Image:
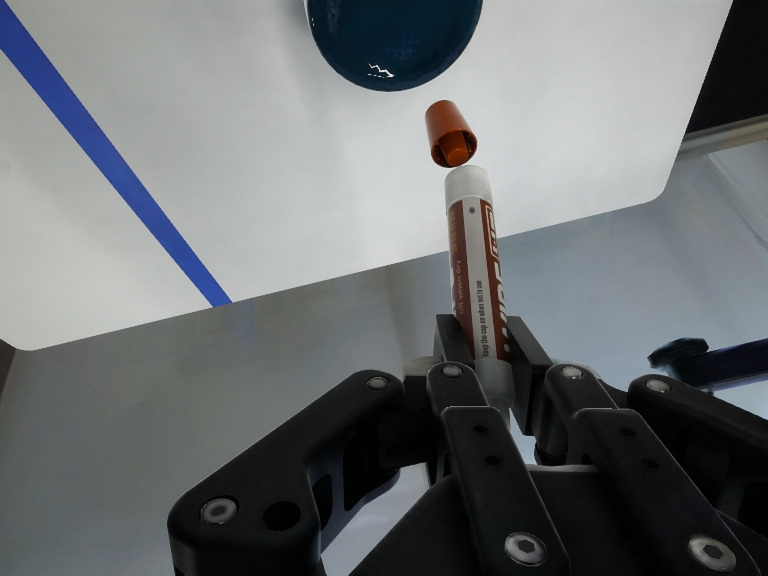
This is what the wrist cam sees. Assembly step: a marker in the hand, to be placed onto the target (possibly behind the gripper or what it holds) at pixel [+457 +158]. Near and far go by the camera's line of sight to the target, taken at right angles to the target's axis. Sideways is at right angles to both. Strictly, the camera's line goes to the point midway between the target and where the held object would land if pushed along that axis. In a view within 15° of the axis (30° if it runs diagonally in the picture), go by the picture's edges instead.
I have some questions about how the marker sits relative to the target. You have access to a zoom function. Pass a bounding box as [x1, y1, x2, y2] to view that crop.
[420, 140, 540, 260]
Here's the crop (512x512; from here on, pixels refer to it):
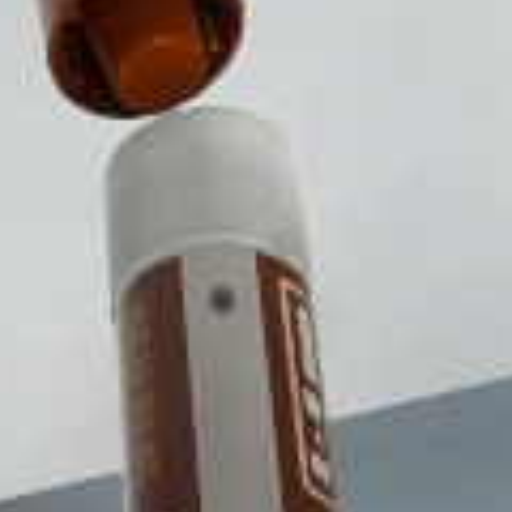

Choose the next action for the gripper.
Tilt the marker's tail end 11 degrees to the right, pivoting on its leading end. Move the marker 9.1 mm nearer to the camera. Then slide it straight on.
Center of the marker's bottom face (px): (199, 176)
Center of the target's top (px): (161, 77)
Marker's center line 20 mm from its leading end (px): (214, 340)
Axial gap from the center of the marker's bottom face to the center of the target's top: 4.4 mm
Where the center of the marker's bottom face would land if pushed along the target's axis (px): (188, 146)
